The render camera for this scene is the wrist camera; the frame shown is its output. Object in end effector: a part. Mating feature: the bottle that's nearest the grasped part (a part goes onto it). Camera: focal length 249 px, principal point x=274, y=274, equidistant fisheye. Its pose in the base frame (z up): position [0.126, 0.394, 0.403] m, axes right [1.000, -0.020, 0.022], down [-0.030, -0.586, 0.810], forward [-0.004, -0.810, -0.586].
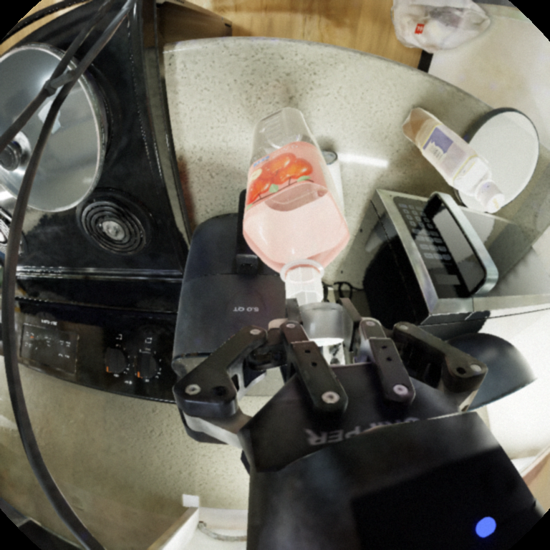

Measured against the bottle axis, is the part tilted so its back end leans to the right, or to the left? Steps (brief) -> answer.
Leading end at x=319, y=309
20 mm back along its center line: x=320, y=338
If it were straight, that would be at x=322, y=336
The difference has a component of 1.6 px to the left
At about 1.56 px/mm, that's 1.6 / 1.56 = 1.0 mm
Its back end leans asin(1.0 / 20) = 3° that way, so its leading end points to the right
=> Left
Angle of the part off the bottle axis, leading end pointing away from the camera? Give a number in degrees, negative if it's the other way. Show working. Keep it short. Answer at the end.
Leading end at x=319, y=309
20 mm back along its center line: x=320, y=338
If it were straight, that would be at x=322, y=336
The difference has a component of 2.0 px further from the camera
At about 0.55 px/mm, that's 2.0 / 0.55 = 3.6 mm
Its back end leans asin(3.6 / 20) = 10° that way, so its leading end points nearer to the camera
=> -10
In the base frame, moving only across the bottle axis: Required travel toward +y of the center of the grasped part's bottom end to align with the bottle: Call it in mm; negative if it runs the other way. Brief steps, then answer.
Move to the right ≈ -9.1 mm, along [0.99, 0.16, 0.00]
Move further from the camera ≈ 0.7 mm, along [0.16, -0.99, 0.00]
y: -9.1 × 0.16 + 0.7 × -0.99 = -2.1 mm
=> -2.1
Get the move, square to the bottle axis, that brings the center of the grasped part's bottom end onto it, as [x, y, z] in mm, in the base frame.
[-8.9, -2.1, 0.0]
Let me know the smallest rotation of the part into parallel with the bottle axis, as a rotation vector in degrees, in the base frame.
[-11, 1, 0]
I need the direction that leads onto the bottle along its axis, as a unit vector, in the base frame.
[0.00, 0.00, -1.00]
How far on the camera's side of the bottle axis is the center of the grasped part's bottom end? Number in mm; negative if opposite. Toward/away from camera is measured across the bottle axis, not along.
0.7
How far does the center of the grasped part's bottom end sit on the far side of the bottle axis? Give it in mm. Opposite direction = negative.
-0.7
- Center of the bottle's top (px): x=304, y=300
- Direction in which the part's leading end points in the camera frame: [0.00, -0.90, 0.43]
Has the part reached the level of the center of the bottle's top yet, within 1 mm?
No
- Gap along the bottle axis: 8.5 mm
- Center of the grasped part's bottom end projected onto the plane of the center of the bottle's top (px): x=317, y=298
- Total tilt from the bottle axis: 11°
